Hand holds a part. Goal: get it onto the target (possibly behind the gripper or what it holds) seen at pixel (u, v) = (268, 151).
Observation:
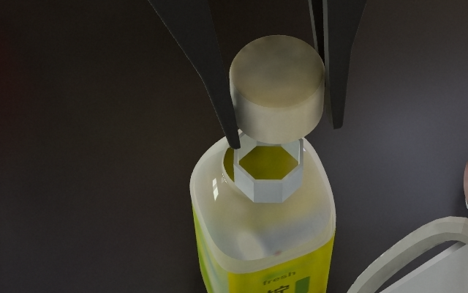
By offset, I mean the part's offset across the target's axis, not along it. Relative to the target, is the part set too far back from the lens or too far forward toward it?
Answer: Too far back from the lens, 6.0 mm.

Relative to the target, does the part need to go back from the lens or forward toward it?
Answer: Forward toward the lens, 6.0 mm.

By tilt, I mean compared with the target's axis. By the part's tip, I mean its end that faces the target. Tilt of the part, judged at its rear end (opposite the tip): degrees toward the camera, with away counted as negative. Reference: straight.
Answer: -6.4°

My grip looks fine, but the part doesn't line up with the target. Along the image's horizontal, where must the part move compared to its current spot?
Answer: To the left of it.

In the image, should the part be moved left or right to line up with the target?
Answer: Left

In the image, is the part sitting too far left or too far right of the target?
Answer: Right
